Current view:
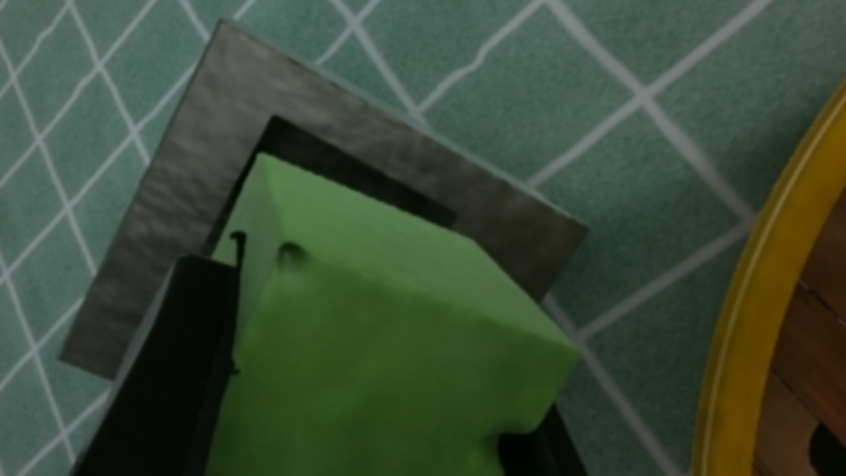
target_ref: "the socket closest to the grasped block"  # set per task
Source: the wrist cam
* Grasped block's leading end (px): [322, 303]
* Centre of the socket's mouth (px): [319, 257]
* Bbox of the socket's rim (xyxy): [174, 112, 461, 380]
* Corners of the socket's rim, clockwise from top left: [272, 112], [461, 214], [359, 380], [174, 299]
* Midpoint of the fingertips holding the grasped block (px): [346, 345]
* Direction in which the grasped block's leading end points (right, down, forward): [-0.24, -0.37, 0.90]
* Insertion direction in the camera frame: [-0.12, -0.32, 0.94]
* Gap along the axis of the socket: 23.6 mm
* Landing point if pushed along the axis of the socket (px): [315, 249]
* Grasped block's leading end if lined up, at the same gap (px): [327, 313]
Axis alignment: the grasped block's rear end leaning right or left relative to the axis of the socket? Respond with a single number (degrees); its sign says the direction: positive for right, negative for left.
6.7
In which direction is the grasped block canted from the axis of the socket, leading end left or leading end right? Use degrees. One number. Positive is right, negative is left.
-6.7
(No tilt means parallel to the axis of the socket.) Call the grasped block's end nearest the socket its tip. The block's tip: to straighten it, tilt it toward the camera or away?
Away, by 4.3°.
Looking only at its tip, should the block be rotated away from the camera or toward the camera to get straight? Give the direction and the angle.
Away from the camera, 4.3°
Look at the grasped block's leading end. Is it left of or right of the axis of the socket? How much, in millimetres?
Left, 0.6 mm
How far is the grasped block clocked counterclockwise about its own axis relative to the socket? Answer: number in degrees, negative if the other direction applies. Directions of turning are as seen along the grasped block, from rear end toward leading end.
3.7
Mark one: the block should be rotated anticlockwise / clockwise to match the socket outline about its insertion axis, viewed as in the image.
clockwise
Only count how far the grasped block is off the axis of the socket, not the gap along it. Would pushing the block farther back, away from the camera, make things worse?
No
